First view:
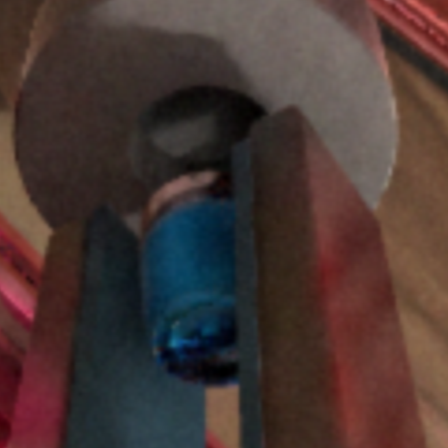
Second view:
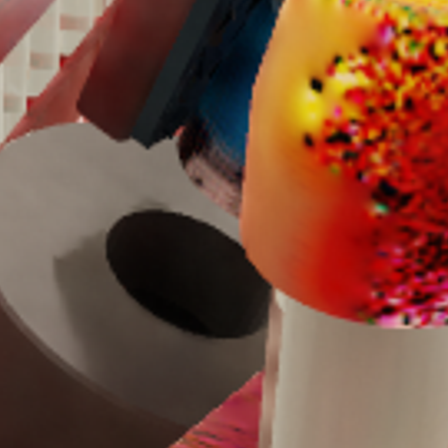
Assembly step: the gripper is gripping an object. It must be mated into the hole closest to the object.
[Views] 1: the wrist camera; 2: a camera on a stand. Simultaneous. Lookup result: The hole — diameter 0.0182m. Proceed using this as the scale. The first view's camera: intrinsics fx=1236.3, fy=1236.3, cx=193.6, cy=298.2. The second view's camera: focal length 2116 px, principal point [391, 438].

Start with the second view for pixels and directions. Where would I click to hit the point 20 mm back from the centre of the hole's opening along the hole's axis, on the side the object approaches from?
[273, 122]

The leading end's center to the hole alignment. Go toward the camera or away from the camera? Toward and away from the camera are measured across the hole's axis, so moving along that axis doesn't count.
toward

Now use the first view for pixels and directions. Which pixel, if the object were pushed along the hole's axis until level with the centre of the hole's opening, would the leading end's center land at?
[211, 164]

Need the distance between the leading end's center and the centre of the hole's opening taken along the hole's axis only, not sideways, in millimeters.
12.1

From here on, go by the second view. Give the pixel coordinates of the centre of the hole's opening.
[191, 273]

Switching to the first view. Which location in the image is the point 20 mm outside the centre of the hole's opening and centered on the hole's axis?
[205, 257]

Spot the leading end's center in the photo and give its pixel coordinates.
[212, 226]

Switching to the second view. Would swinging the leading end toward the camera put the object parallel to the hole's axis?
no

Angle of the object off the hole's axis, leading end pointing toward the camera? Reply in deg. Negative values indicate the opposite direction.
3

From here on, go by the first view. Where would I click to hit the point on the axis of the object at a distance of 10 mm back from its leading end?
[215, 286]

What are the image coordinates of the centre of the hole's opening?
[205, 151]

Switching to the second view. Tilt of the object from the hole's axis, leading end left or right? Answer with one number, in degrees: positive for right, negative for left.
-1

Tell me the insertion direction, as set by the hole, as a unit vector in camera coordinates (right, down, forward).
[-0.45, 0.67, 0.60]

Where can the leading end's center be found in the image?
[252, 179]

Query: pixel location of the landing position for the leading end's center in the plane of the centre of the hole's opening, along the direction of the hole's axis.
[203, 267]

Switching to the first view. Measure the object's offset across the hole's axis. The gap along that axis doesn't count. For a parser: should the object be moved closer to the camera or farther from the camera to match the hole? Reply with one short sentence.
It should be moved closer to the camera.

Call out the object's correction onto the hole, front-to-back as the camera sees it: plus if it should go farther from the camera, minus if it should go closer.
-1.9 mm
